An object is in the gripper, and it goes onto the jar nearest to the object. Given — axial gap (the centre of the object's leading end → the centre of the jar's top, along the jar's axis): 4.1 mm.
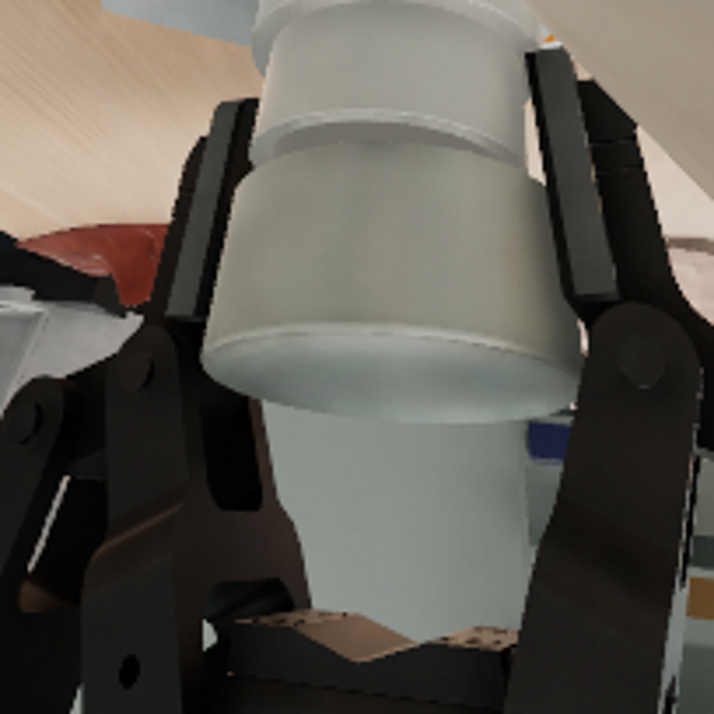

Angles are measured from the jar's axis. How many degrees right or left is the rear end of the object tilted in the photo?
2° right.

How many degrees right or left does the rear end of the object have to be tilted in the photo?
2° left.

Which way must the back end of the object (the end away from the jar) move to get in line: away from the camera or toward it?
Away from the camera

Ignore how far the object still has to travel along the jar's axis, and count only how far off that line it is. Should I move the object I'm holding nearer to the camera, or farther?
I should move it nearer.

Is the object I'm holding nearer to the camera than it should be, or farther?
It's farther than it should be.

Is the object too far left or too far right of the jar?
right
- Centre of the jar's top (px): x=386, y=175
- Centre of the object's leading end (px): x=396, y=219
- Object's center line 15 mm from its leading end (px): x=392, y=322
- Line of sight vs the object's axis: 68°
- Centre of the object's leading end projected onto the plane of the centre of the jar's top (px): x=398, y=194
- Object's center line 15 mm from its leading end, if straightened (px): x=389, y=323
